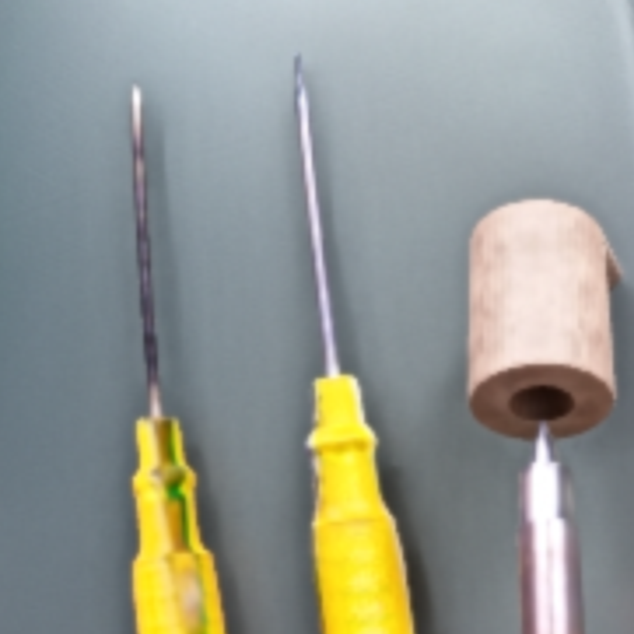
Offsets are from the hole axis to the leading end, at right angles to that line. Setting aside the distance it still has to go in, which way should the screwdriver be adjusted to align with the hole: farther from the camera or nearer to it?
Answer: Farther
